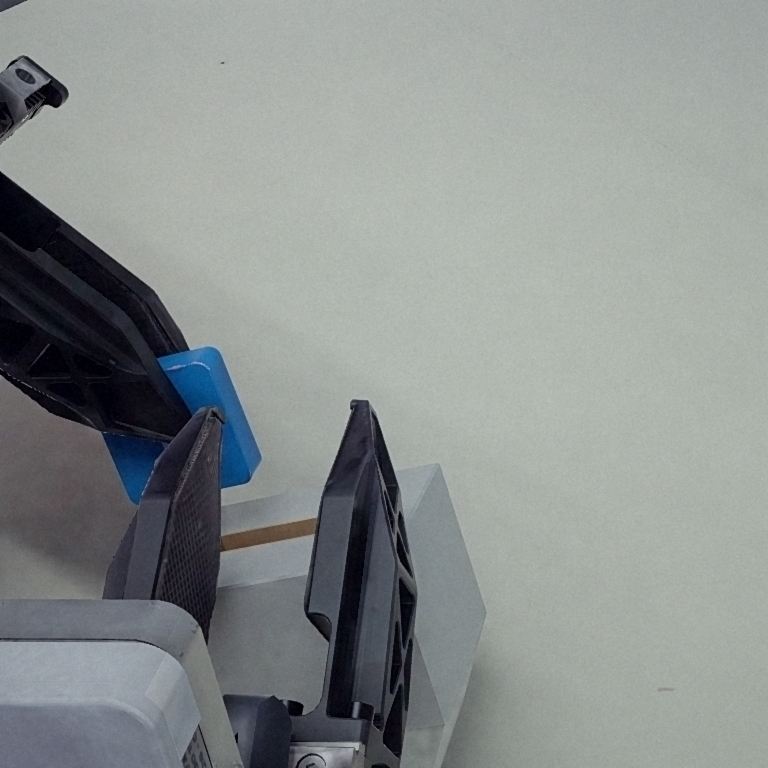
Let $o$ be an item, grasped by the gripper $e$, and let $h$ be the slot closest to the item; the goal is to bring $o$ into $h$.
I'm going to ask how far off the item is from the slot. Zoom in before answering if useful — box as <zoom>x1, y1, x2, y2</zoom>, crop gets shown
<zoom>10, 310, 380, 680</zoom>
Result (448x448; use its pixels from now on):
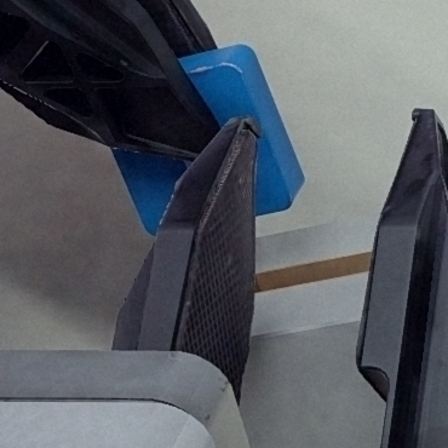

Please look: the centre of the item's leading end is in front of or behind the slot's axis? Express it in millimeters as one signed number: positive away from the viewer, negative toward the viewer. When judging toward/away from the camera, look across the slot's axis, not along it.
10.4

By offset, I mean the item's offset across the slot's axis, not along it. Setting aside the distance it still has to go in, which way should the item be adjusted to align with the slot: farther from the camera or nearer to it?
Nearer

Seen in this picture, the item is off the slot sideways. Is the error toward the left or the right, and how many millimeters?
Toward the left, 13.5 mm

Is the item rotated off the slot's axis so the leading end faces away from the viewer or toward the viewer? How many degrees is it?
4° away

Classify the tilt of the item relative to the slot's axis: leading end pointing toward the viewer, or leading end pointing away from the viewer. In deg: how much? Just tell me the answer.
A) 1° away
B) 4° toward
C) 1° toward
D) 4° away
D

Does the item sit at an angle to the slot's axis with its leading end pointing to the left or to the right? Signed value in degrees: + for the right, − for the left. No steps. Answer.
2

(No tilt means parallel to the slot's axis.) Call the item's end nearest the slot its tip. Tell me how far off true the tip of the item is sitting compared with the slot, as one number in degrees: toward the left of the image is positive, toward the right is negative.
-2°

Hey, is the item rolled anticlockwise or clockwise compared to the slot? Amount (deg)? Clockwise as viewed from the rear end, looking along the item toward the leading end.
0°

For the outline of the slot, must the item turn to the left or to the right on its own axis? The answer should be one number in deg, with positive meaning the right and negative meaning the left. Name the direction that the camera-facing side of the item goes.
0

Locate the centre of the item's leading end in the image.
(228, 213)

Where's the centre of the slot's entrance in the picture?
(323, 270)

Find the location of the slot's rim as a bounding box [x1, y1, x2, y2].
[238, 244, 408, 296]

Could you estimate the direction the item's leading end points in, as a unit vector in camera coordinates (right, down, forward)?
[0.32, 0.88, 0.34]

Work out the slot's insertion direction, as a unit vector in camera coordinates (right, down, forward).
[0.29, 0.92, 0.28]

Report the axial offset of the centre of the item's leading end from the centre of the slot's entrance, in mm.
14.0

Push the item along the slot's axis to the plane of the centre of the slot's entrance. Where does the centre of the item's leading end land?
(251, 277)
